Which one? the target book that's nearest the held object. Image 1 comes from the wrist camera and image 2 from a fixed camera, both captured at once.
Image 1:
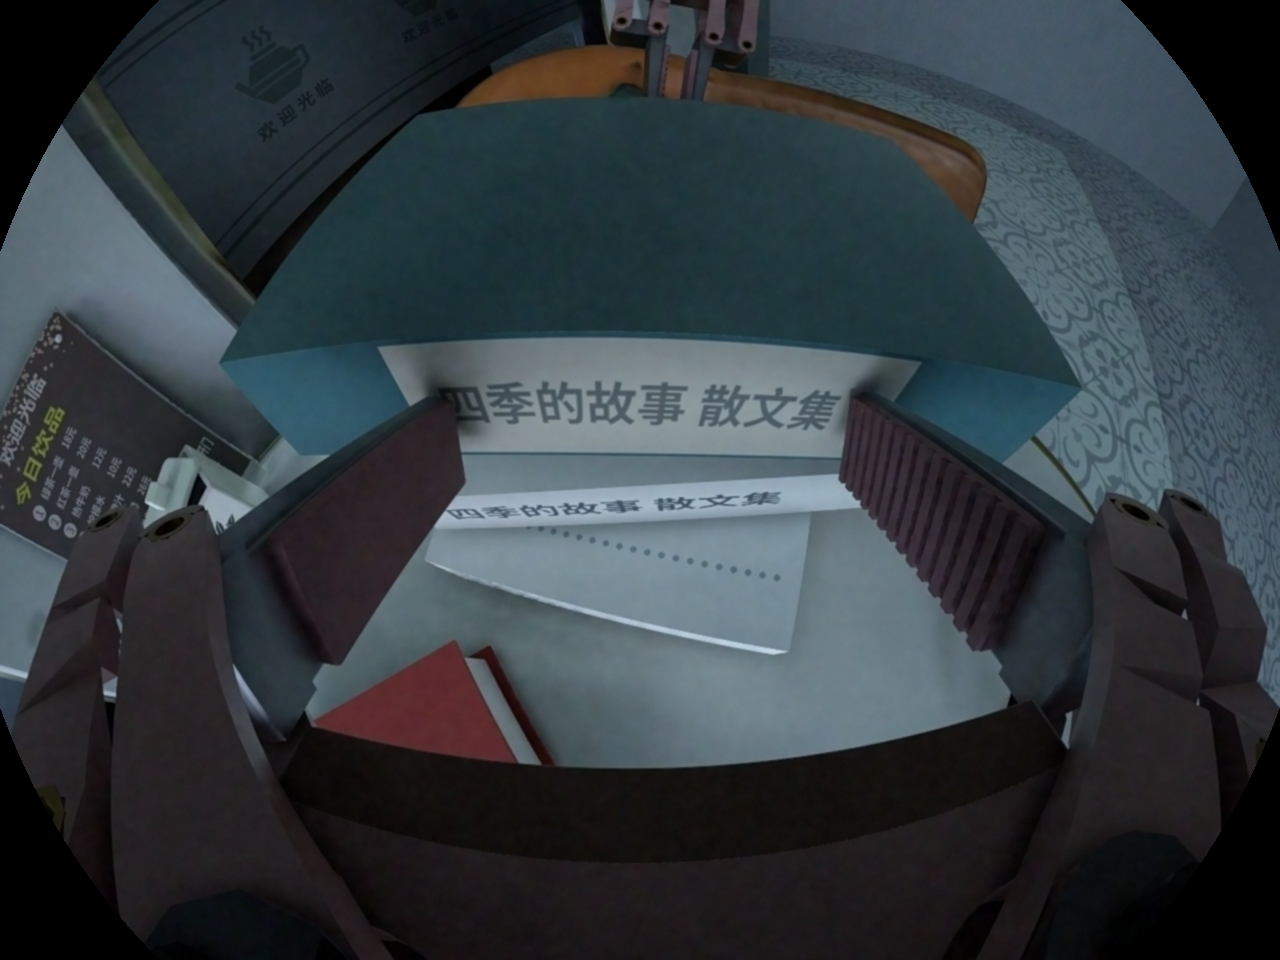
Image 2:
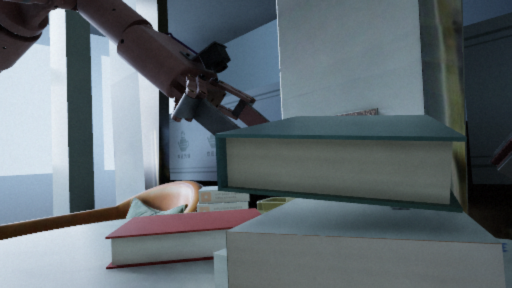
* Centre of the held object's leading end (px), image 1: [662, 269]
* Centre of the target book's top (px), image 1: [672, 314]
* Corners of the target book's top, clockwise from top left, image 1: [459, 246], [873, 212], [980, 465], [390, 500]
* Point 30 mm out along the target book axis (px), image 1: [667, 262]
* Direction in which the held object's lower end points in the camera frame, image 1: [-0.04, 0.47, 0.88]
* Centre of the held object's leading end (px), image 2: [345, 166]
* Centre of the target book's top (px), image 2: [360, 206]
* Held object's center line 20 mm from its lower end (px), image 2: [345, 145]
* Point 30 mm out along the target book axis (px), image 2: [358, 173]
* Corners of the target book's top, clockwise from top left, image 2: [225, 231], [308, 192], [439, 191], [503, 243]
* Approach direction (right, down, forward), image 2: [0.05, 1.00, -0.05]
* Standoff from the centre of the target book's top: 36.7 mm
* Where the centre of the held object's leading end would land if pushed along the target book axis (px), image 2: [347, 205]
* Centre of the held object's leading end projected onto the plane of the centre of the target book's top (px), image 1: [670, 335]

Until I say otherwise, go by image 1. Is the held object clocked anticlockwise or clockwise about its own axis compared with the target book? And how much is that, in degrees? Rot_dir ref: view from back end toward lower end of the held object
0°

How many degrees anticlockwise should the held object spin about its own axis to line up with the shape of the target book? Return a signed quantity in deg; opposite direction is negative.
0

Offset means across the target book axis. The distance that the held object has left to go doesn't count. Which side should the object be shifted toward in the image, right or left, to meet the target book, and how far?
Right, 1.8 mm

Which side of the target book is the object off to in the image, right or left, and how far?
Left, 1.8 mm

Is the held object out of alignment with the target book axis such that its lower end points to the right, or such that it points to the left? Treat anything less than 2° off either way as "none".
Left

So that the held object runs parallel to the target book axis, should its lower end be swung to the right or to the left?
Right

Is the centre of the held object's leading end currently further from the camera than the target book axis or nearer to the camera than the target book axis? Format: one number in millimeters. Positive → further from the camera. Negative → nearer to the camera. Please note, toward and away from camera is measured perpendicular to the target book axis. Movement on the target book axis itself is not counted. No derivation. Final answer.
-11.6

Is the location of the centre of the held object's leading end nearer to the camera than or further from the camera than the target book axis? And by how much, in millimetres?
11.6 mm nearer

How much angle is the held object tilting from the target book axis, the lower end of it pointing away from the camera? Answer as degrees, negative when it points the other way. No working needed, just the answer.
-5

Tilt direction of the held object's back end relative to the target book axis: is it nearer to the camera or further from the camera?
Further

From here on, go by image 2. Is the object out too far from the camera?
Yes

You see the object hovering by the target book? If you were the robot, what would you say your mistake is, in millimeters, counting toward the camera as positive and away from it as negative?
-2.9 mm
